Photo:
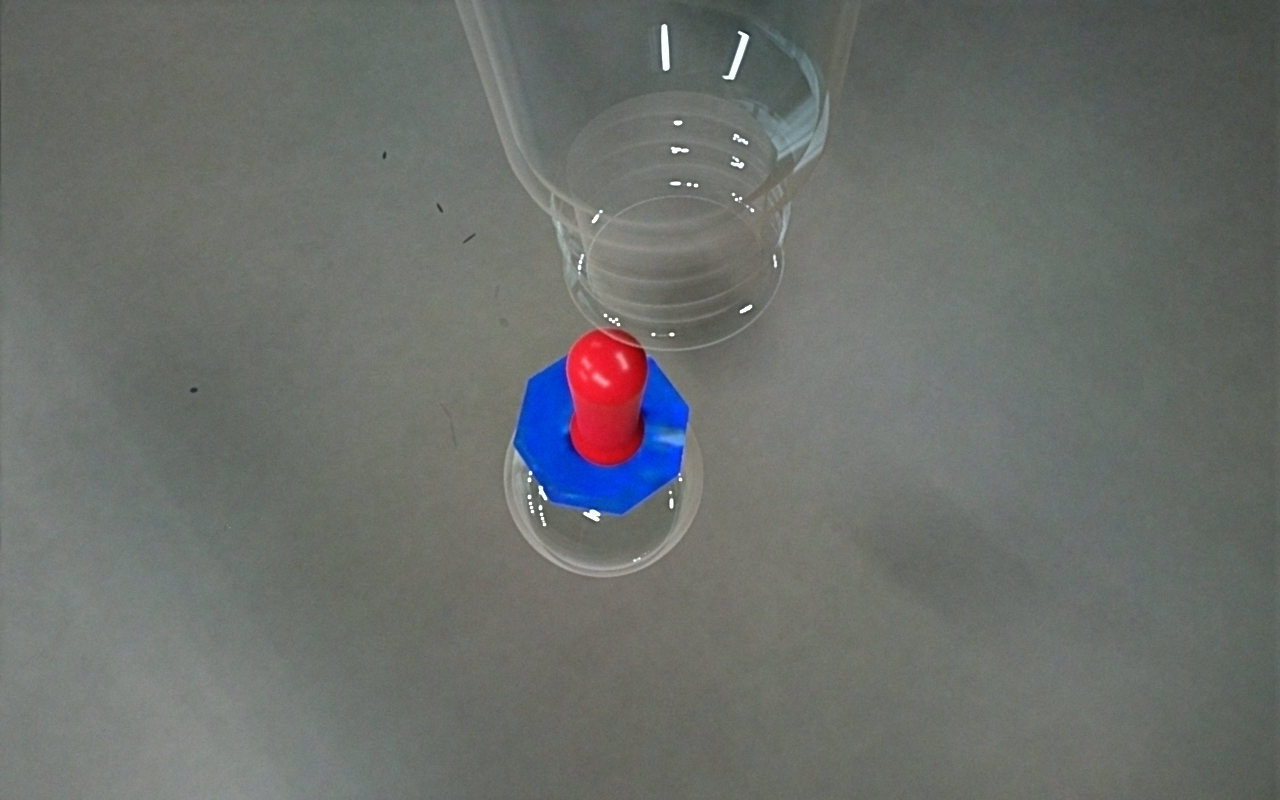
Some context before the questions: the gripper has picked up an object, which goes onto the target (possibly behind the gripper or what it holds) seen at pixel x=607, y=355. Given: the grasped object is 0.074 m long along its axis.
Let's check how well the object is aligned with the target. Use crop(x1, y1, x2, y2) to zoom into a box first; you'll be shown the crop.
crop(360, 0, 950, 590)
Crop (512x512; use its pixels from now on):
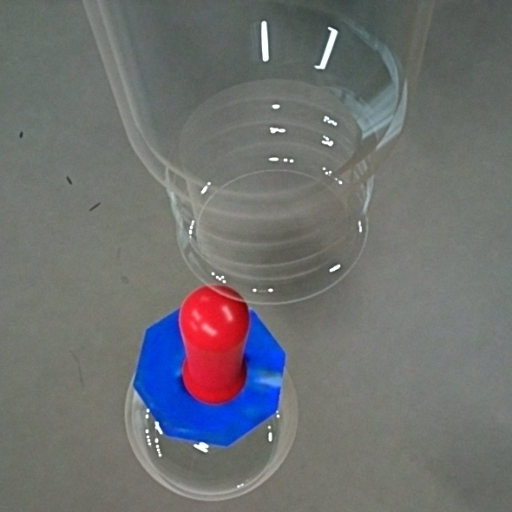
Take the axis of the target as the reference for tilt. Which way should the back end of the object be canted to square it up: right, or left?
It should be canted right.
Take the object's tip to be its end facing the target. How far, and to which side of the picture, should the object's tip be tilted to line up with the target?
8.4° to the left
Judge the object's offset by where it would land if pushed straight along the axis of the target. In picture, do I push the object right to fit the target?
No
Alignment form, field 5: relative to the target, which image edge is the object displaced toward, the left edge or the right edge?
Right edge
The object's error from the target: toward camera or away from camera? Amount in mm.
Away from camera, 0.8 mm.
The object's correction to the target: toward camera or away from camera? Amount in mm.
Toward camera, 0.8 mm.
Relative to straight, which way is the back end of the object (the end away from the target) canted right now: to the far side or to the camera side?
Far side
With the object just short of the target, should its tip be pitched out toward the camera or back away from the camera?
Back away from the camera
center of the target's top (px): [214, 308]
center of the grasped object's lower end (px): [272, 228]
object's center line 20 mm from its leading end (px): [264, 84]
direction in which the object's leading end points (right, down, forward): [0.08, 0.47, 0.88]
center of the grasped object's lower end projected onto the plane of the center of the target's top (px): [256, 308]
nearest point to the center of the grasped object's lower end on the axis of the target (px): [214, 228]
